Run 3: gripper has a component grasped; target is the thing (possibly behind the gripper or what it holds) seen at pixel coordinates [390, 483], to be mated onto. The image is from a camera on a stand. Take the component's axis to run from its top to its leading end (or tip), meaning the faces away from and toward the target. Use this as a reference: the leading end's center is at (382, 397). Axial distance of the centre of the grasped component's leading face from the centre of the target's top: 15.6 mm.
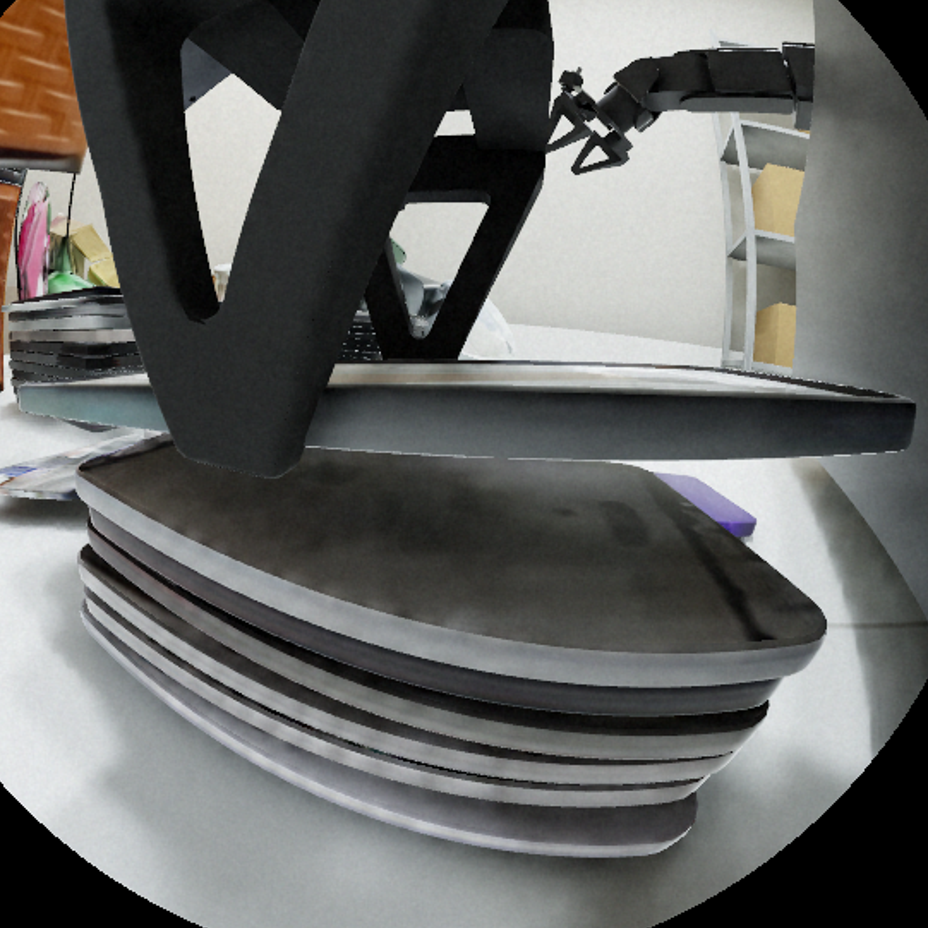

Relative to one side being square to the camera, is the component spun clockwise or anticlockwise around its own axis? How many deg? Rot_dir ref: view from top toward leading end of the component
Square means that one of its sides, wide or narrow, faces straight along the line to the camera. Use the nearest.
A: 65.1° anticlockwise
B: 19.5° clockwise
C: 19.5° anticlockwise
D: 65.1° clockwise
B
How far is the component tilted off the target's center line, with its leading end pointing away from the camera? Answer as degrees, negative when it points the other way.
-1.4
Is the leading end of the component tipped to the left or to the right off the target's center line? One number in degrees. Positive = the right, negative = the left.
5.0
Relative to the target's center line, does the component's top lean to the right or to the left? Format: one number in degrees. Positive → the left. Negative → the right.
5.0
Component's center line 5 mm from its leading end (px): (382, 370)
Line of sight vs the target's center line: 69.2°
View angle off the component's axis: 82.9°
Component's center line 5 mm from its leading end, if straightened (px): (384, 371)
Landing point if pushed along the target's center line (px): (377, 476)
